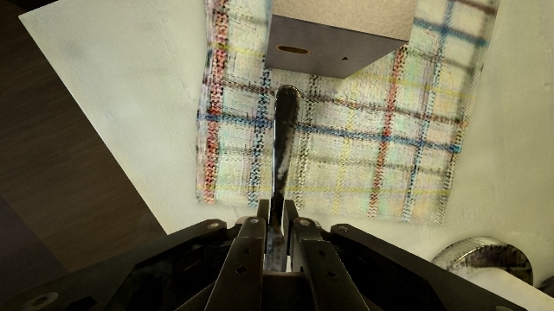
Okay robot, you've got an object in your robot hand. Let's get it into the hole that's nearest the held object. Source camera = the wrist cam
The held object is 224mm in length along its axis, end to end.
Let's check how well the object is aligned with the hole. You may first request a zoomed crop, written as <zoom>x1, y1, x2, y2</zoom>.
<zoom>190, 10, 360, 180</zoom>
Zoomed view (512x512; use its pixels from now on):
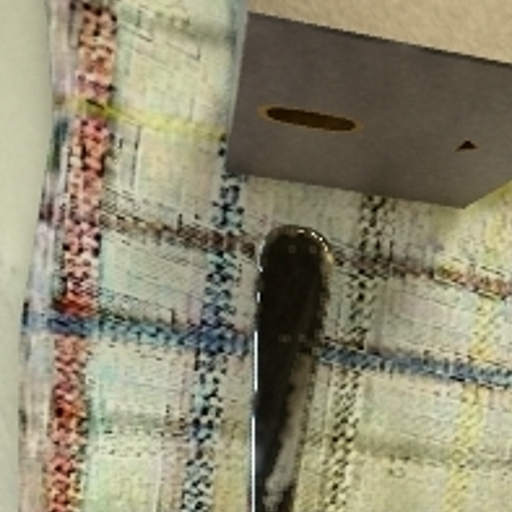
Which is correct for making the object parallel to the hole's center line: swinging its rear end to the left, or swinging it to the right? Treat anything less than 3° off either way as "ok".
ok
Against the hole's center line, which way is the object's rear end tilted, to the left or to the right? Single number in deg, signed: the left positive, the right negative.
0
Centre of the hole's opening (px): (311, 119)
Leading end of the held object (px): (298, 226)
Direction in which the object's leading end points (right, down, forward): [0.10, -0.99, -0.12]
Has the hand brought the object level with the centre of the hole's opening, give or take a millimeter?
No
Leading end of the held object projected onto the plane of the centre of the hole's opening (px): (308, 125)
